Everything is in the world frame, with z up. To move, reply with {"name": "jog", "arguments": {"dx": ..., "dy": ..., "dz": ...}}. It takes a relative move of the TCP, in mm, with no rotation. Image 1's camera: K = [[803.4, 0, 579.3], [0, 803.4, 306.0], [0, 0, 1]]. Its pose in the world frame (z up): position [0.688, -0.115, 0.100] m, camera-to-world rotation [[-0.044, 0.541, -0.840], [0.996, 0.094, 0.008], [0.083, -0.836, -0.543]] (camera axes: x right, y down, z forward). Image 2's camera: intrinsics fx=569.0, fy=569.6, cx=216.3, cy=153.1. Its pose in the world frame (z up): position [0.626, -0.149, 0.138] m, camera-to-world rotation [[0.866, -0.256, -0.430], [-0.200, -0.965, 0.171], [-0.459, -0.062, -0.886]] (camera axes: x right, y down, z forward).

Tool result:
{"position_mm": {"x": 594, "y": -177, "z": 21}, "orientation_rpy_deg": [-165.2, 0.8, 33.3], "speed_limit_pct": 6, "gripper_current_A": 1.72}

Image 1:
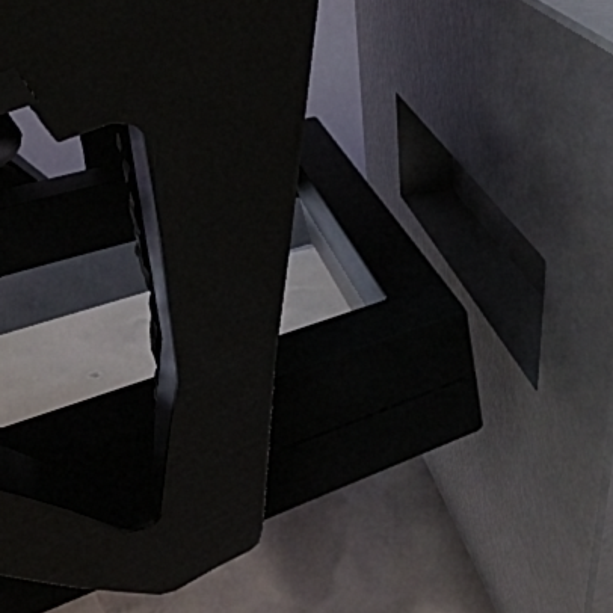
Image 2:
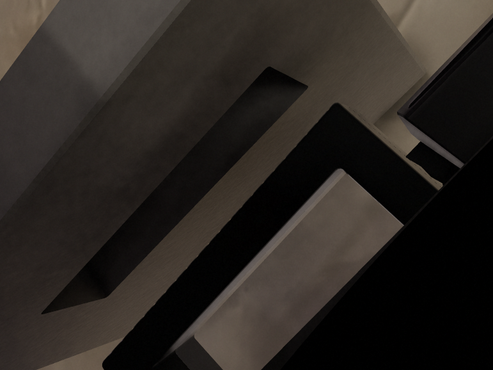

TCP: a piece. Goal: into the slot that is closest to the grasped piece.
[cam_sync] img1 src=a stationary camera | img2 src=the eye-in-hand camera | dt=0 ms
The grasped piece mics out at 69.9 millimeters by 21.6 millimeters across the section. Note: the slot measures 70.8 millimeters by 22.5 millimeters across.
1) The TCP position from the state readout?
{"x": 594, "y": -177, "z": 21}
